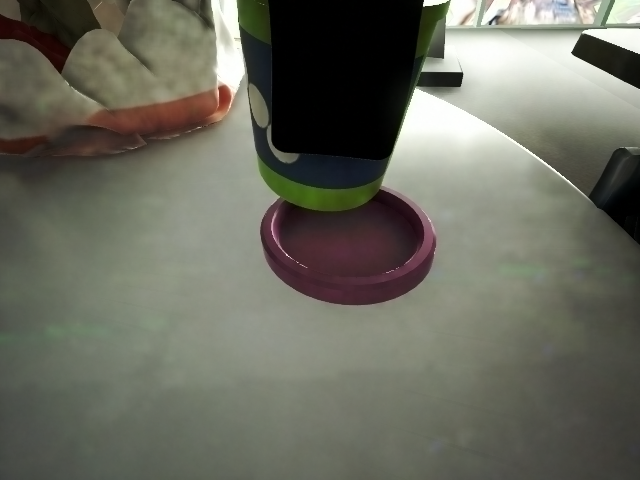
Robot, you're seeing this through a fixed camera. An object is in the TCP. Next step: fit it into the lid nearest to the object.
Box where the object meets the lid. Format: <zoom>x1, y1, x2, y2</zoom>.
<zoom>180, 70, 470, 360</zoom>
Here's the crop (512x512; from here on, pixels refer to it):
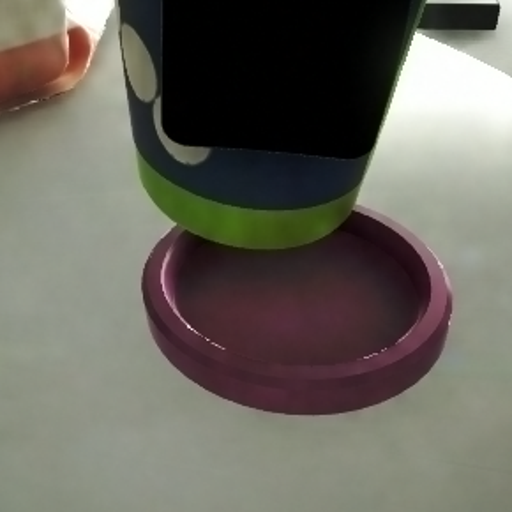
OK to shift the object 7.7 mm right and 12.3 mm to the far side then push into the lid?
No. That move goes the wrong way. Swing the object's top 7.1 deg left and 6.4 deg to the far side, pivoting on its leading end. Move the object 7.7 mm right and 12.3 mm to the near side. Then slide it straight in.
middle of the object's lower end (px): (247, 177)
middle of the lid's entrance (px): (294, 268)
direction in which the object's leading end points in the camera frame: [-0.10, 0.70, 0.71]
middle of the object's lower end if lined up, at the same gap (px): (296, 216)
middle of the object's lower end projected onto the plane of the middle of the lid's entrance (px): (248, 226)
